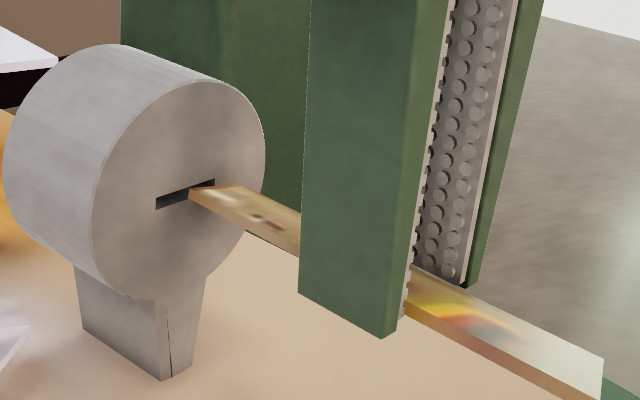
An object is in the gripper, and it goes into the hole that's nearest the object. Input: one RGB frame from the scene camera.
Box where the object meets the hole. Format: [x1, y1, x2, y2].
[120, 90, 330, 300]
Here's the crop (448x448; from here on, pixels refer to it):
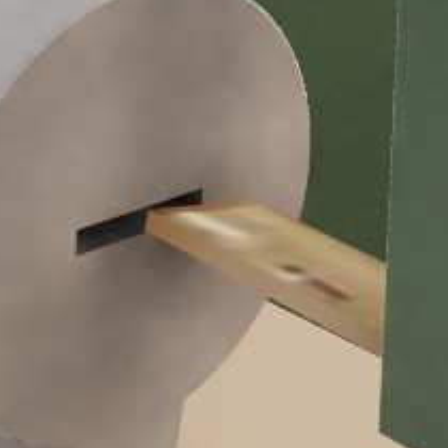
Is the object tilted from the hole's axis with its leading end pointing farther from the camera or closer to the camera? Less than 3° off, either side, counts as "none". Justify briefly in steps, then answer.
Leading end at (199, 213)
20 mm back along its center line: (319, 274)
If it were straight, that would be at (322, 272)
The difference has a component of 1.7 px closer to the camera
At about 5.21 px/mm, that's 1.7 / 5.21 = 0.3 mm
Its back end leans asin(0.3 / 20) = 1° that way, so its leading end points farther from the camera
Answer: none
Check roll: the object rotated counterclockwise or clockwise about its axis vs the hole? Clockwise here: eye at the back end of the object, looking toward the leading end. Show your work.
Across its leading end, its midline runs from (196, 223) to (201, 203)
Matched to the hole, that would run from (198, 222) to (199, 203)
So it's rolled about 12° clockwise
Answer: Clockwise
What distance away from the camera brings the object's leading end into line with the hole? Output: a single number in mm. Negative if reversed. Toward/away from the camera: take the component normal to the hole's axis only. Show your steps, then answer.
Leading end at (199, 213), hole at (140, 221)
Gap along the axis ≈ 5.4 mm
Pushed straight in, it lands at (167, 198)
Its miss has a component of 14.2 px farther from the camera
Scale that way ≈ 5.55 px/mm
Offset = 14.2 / 5.55 = 2.6 mm
Answer: -2.6
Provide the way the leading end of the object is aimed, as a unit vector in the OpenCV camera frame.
[-0.74, -0.35, 0.57]
